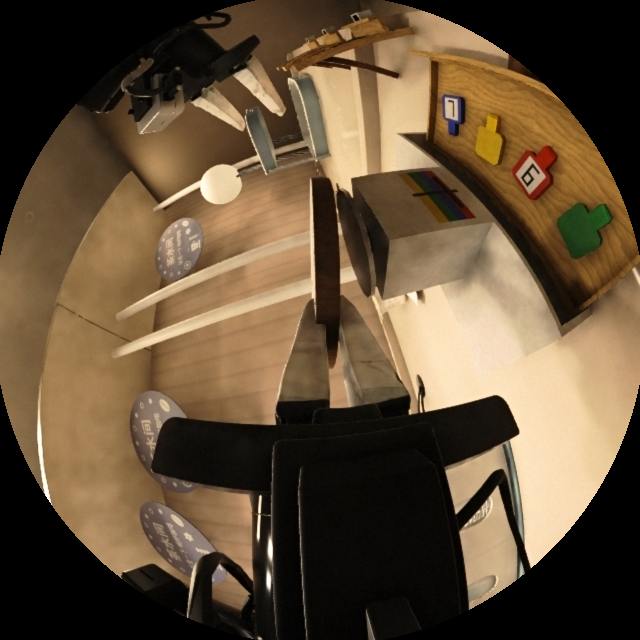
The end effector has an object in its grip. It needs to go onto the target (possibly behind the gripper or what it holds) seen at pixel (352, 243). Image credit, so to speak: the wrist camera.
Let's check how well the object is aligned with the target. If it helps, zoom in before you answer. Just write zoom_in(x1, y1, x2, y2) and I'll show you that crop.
zoom_in(200, 110, 540, 450)
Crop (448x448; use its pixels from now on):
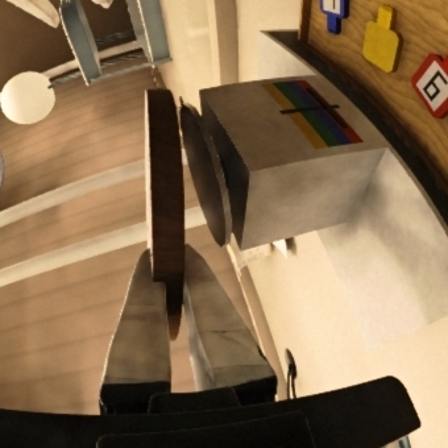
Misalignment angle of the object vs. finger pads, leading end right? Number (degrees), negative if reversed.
90
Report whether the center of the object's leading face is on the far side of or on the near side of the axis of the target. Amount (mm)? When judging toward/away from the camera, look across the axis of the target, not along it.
Can't tell exactly from this view: somewhere between 5.0 mm to the near side and 13.0 mm to the far side. A closer look or another angle would help.
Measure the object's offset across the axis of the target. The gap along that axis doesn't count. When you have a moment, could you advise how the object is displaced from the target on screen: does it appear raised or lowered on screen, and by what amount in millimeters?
Lowered, 15.7 mm
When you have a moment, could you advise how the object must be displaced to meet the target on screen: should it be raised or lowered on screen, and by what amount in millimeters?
Raised, 15.7 mm
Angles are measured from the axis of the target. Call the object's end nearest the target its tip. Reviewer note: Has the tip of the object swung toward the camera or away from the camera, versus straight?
The tip has swung 3° away from the camera.
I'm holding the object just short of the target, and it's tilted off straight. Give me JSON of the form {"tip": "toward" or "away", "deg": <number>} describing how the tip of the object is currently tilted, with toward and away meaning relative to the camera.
{"tip": "away", "deg": 3}
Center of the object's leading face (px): [167, 215]
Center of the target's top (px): [200, 176]
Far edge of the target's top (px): [192, 181]
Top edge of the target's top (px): [179, 107]
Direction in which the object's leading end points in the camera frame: [1.00, -0.03, 0.04]
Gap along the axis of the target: 21.8 mm
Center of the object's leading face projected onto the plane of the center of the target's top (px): [205, 204]
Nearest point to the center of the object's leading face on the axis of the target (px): [160, 186]
